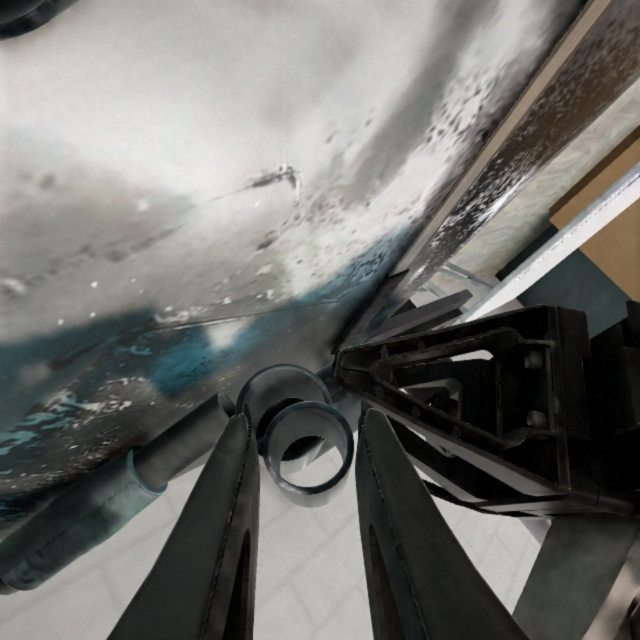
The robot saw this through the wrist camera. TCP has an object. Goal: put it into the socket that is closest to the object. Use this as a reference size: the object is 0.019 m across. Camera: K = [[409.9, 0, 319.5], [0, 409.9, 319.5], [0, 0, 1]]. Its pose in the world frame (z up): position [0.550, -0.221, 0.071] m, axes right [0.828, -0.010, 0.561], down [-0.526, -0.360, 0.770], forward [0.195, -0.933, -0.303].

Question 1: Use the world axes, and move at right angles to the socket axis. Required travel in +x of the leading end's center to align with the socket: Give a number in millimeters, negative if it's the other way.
3

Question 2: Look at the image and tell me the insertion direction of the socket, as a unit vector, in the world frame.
[-0.10, -0.99, 0.01]

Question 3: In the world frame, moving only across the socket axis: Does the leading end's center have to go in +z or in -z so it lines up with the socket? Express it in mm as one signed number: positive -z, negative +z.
18

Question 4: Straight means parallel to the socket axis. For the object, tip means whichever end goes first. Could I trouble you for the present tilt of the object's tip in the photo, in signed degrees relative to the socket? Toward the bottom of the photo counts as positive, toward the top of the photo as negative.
+6°

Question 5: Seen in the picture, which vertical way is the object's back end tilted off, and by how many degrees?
Up, 6°

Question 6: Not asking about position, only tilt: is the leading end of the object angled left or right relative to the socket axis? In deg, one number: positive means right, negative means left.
5

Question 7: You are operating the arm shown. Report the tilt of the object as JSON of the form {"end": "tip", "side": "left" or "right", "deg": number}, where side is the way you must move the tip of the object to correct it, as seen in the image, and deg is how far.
{"end": "tip", "side": "left", "deg": 5}

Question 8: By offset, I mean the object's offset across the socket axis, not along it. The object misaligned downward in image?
Yes

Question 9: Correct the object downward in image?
No
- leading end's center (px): (311, 467)
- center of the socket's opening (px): (284, 409)
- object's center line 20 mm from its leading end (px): (308, 449)
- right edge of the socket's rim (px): (326, 410)
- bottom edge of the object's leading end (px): (311, 508)
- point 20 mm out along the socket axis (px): (283, 391)

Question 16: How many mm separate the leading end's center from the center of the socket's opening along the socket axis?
Can't tell exactly from nearly end-on: about 0 to 10 mm. A look from the side would help.
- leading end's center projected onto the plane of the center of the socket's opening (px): (310, 469)
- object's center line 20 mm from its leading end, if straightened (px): (316, 459)
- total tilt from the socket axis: 7°
